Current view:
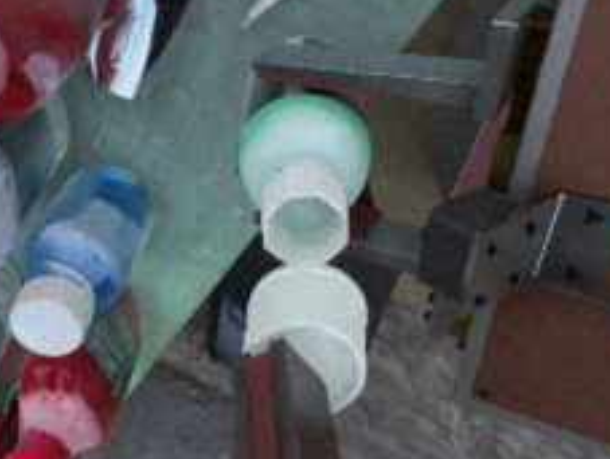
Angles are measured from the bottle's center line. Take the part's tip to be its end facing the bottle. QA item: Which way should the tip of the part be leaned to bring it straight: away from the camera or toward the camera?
The tip should be leaned 4° toward the camera.
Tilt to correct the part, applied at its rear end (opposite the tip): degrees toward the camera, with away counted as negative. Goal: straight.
-4°
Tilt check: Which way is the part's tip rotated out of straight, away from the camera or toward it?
The tip is rotated 4° away from the camera.
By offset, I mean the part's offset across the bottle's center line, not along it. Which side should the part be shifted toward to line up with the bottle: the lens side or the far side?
the lens side
